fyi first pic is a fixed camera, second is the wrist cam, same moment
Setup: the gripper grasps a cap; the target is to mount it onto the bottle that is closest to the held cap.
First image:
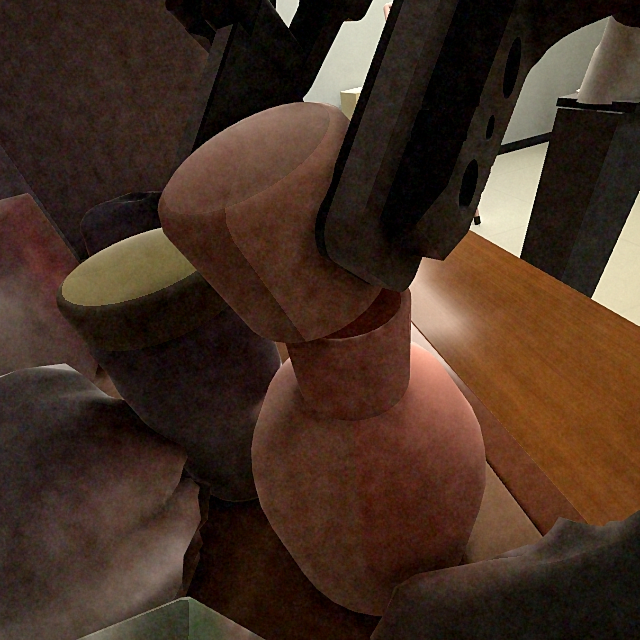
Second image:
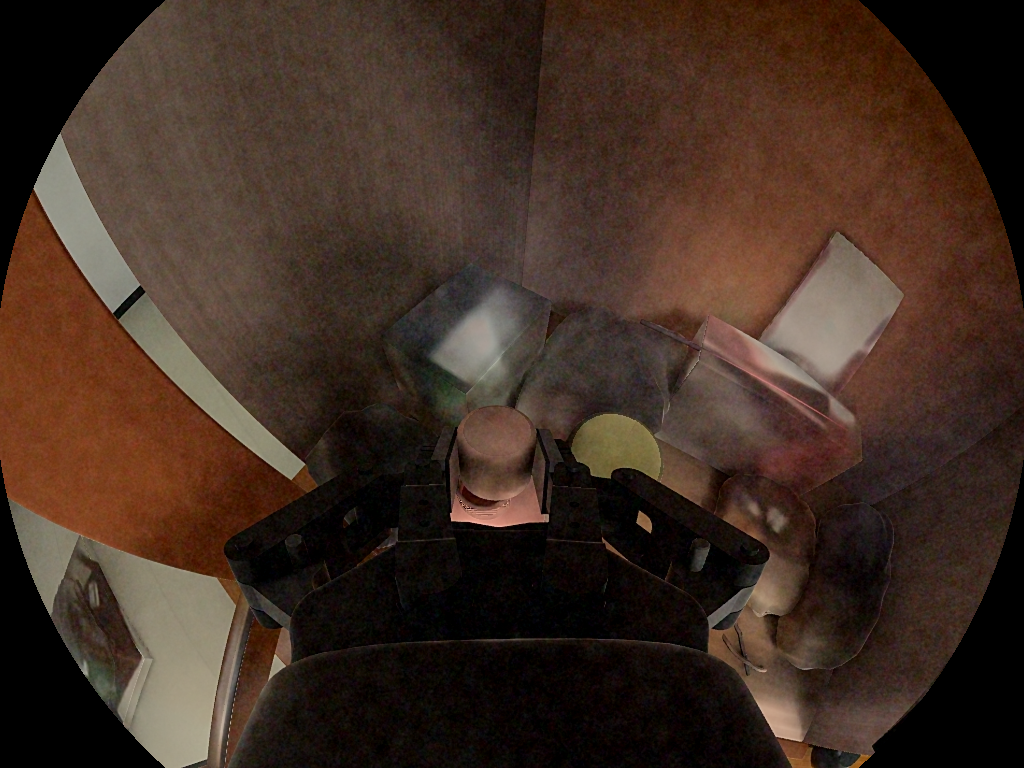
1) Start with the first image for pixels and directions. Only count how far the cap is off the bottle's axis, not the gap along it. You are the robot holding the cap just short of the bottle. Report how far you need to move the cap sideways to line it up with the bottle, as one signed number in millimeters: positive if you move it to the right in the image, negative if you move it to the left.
+6.0 mm
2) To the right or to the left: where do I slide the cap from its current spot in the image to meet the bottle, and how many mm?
To the right, 6.0 mm
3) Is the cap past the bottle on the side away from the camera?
Yes
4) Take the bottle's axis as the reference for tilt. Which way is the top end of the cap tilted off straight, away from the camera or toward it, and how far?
Toward the camera, 12 degrees
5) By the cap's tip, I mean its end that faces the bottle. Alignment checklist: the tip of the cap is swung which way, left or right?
right
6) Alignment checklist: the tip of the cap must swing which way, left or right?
left
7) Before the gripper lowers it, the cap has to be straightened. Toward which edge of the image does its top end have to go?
Right
